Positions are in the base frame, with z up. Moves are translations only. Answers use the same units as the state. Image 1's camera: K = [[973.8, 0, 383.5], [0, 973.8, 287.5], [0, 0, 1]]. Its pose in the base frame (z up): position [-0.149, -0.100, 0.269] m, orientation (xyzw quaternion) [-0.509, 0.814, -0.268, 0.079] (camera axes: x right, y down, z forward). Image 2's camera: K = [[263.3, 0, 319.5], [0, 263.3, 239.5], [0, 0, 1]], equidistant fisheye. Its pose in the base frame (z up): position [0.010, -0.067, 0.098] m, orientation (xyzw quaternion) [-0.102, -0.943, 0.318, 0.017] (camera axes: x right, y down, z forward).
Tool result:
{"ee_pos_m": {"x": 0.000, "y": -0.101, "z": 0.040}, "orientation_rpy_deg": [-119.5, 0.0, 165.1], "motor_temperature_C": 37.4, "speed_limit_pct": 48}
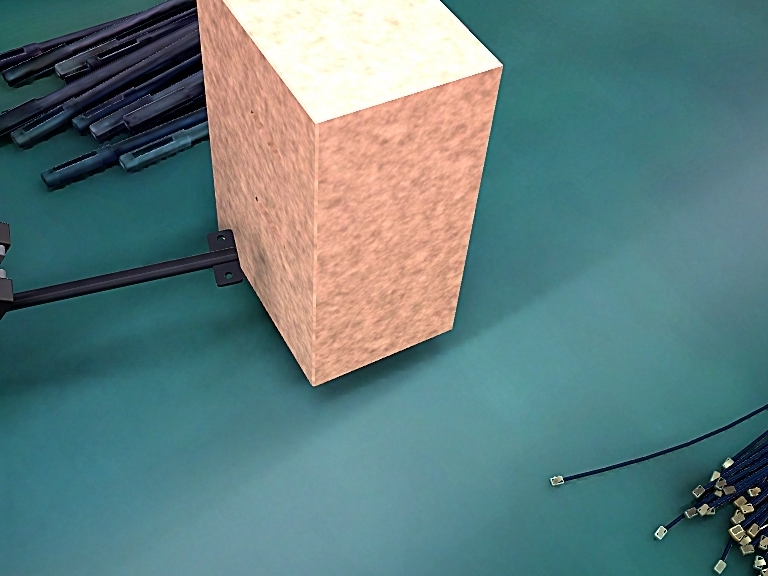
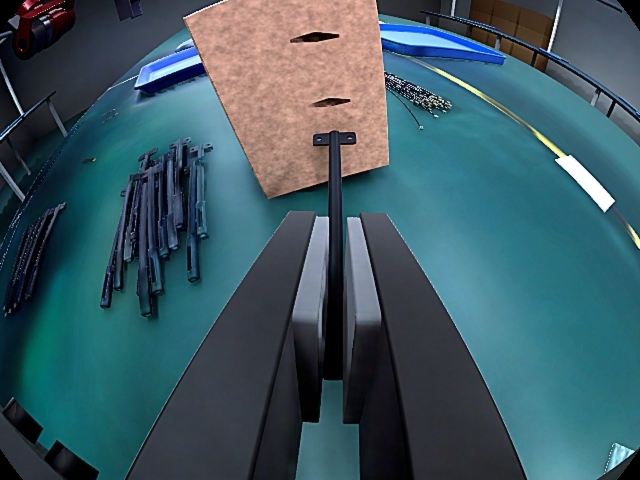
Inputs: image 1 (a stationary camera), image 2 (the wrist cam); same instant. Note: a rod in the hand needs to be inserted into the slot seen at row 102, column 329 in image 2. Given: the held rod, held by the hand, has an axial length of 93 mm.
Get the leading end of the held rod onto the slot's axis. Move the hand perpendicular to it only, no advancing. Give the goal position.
{"x": 0.000, "y": -0.101, "z": 0.051}
